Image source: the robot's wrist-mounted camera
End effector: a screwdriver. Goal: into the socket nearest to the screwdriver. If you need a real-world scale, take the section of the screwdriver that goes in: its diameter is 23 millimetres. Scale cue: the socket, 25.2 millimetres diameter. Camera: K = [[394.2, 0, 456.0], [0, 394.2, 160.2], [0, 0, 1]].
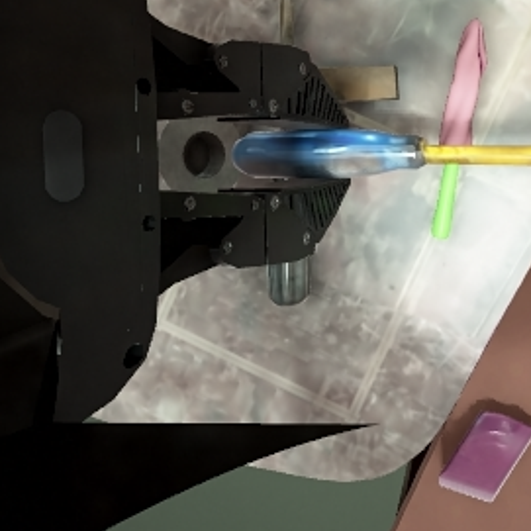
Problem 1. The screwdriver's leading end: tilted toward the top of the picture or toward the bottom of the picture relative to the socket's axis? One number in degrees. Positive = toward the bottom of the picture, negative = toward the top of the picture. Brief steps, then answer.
Leading end at (239, 155)
50 mm back along its center line: (332, 154)
If it were straight, that would be at (324, 155)
The difference has a component of 1.1 px toward the top of the picture
At about 2.06 px/mm, that's 1.1 / 2.06 = 0.5 mm
Its rear end leans asin(0.5 / 50) = 1° that way, so its leading end points toward the bottom of the picture
=> 1
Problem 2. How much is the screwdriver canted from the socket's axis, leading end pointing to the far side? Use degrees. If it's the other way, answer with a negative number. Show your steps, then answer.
If it were straight, the screwdriver would be seen about 45° from end-on
It's seen about 54° from end-on
Its rear end leans 54 - 45 = 9° to the far side, so its leading end points to the near side
=> -9
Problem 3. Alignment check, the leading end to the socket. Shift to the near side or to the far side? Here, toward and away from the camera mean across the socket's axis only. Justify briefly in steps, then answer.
Leading end at (239, 155), socket at (205, 154)
Gap along the axis ≈ 26.0 mm
Pushed straight in, it lands at (200, 154)
Its miss has a component of 5.0 px to the near side
Scale that way ≈ 1.69 px/mm
Offset = 5.0 / 1.69 = 3.0 mm
=> far side
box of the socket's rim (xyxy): [182, 131, 225, 178]
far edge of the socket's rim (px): (225, 154)
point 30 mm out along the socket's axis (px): (250, 155)
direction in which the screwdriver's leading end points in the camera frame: [-0.99, 0.01, 0.13]
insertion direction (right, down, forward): [-0.96, -0.01, 0.28]
